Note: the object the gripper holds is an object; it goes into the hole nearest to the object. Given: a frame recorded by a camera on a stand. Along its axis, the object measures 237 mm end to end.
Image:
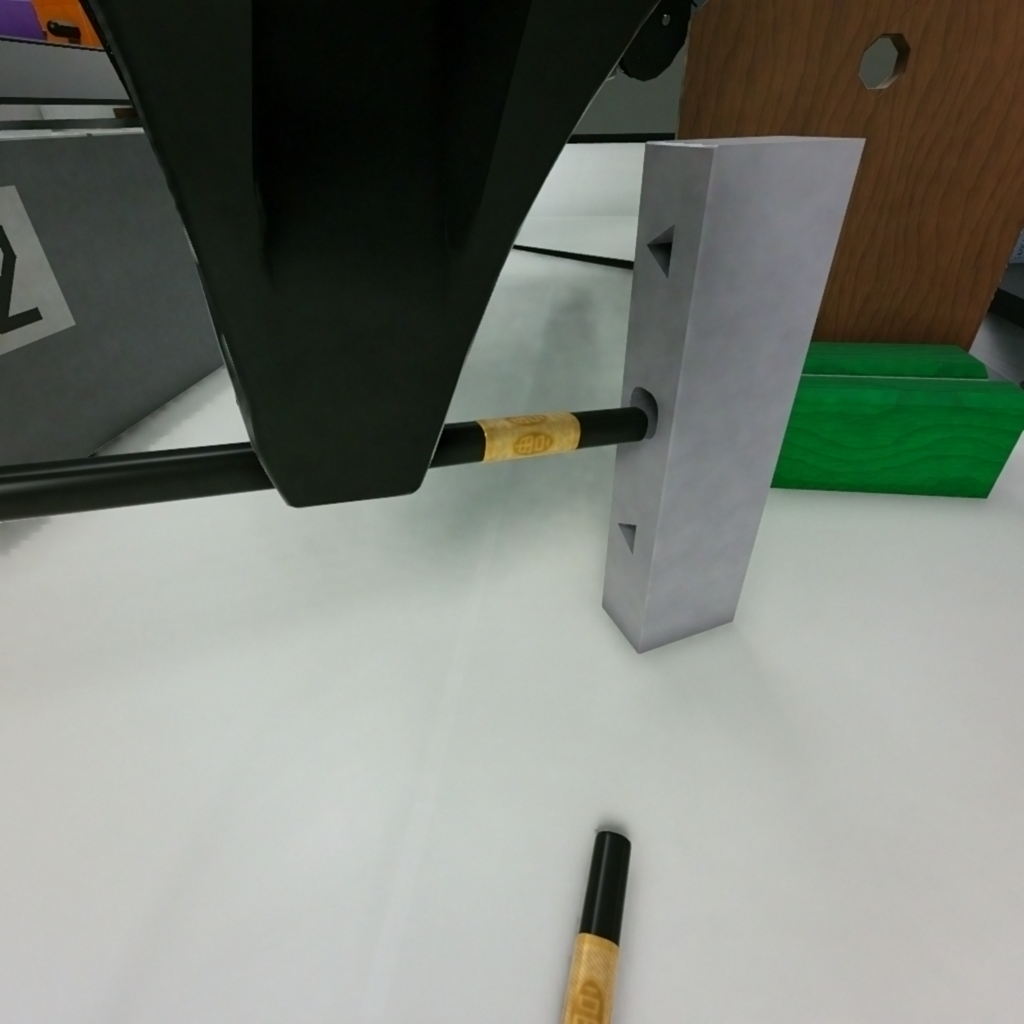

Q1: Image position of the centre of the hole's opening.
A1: [643, 413]
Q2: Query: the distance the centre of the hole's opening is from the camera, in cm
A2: 12.5 cm
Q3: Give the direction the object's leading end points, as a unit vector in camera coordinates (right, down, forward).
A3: [0.88, -0.15, 0.46]
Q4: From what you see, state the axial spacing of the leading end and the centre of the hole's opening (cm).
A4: 0.17 cm
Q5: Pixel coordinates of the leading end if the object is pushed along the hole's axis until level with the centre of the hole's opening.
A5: [646, 422]
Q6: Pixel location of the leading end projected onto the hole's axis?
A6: [636, 414]
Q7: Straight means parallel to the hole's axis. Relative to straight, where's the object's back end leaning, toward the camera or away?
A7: It's leaning toward the camera.
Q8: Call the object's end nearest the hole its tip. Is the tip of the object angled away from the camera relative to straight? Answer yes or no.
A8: yes
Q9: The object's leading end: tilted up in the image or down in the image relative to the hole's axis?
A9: down
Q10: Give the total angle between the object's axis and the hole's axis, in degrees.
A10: 10°
